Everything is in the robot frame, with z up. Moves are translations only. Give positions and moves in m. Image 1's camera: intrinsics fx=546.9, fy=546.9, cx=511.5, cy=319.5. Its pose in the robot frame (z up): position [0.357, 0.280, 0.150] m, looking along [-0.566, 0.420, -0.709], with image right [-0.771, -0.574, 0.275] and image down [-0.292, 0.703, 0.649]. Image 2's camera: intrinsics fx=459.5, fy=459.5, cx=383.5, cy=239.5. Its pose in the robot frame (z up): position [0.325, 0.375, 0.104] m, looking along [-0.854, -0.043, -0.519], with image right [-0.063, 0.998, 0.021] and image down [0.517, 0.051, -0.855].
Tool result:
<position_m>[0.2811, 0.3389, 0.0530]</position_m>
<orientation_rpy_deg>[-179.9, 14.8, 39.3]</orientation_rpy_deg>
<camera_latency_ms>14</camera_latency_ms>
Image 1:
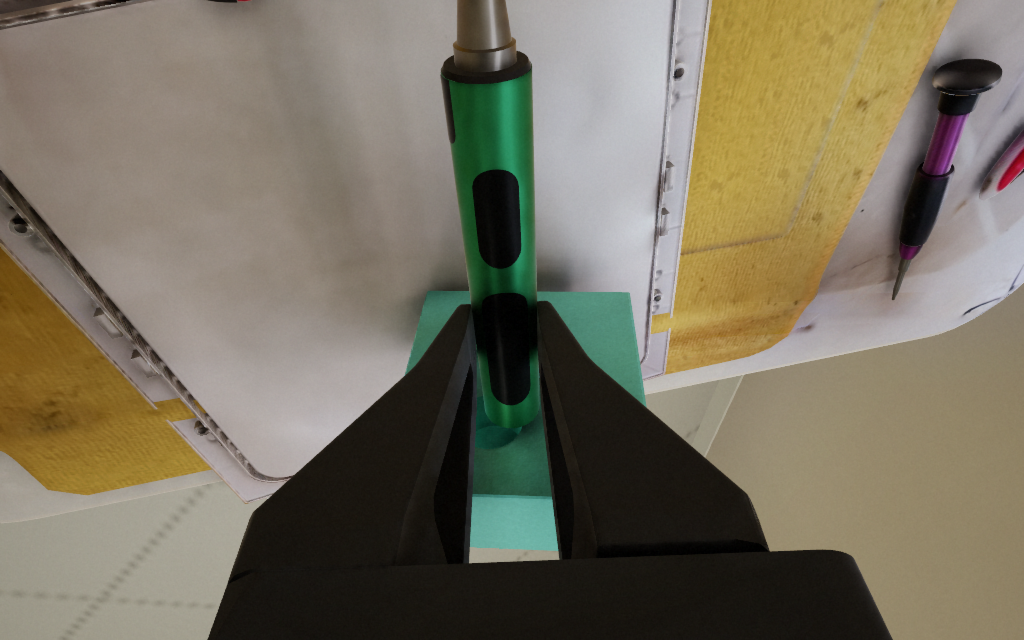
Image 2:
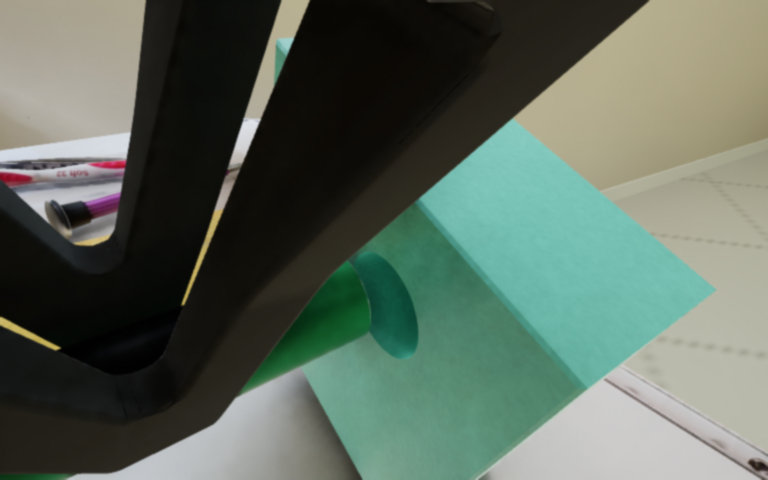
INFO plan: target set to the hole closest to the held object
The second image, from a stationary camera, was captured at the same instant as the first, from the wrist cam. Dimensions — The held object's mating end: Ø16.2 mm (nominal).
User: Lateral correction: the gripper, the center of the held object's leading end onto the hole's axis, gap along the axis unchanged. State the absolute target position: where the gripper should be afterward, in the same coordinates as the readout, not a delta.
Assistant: [0.2866, 0.3434, 0.0539]
